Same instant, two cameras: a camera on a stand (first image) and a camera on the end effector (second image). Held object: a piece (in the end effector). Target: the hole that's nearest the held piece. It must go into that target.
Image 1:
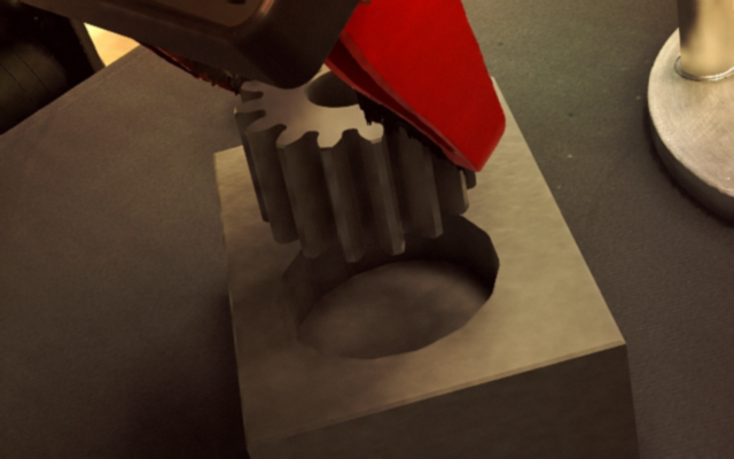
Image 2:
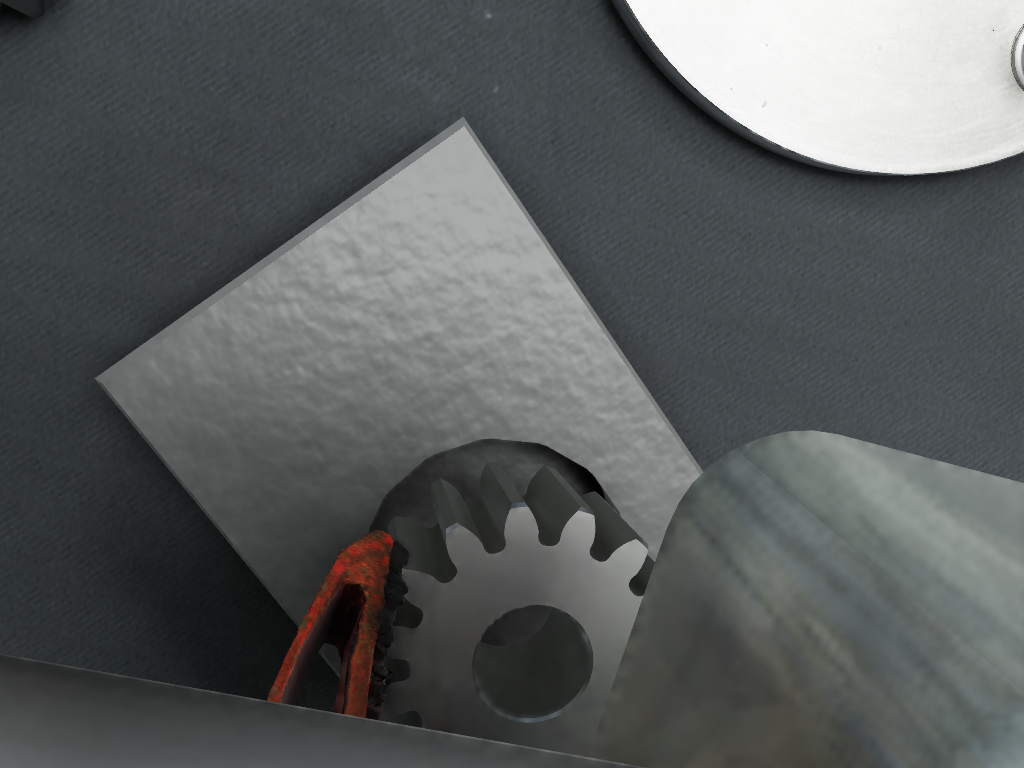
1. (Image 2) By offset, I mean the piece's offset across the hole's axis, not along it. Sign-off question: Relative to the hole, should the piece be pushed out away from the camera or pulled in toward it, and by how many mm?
Out away from the camera, 3.0 mm

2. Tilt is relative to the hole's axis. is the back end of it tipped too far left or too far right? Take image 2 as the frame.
right

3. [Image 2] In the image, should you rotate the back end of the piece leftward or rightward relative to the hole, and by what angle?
Leftward, 2.5°

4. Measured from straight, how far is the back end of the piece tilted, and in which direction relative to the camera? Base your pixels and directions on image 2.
1.9°, toward the camera
